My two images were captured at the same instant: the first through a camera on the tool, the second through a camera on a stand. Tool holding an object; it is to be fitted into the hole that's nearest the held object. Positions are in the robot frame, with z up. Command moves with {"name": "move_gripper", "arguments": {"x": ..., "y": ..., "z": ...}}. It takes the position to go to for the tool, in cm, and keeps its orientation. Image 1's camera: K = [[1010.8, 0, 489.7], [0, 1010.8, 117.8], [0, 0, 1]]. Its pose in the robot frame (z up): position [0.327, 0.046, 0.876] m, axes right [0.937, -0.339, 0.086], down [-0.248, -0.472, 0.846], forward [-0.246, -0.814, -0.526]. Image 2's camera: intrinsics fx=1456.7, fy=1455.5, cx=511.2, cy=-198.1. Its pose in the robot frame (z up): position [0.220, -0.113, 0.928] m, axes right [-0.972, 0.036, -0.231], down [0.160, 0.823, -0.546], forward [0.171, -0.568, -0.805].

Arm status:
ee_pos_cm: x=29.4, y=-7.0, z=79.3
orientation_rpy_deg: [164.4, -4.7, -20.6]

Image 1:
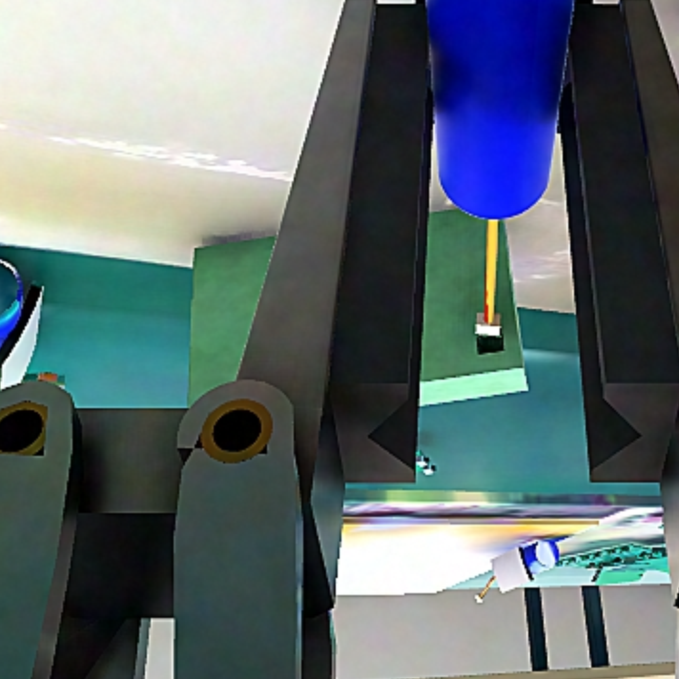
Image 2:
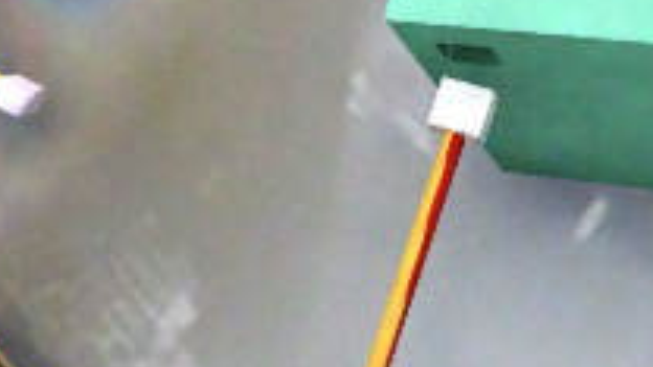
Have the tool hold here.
{"name": "move_gripper", "arguments": {"x": 29.4, "y": -7.0, "z": 79.3}}
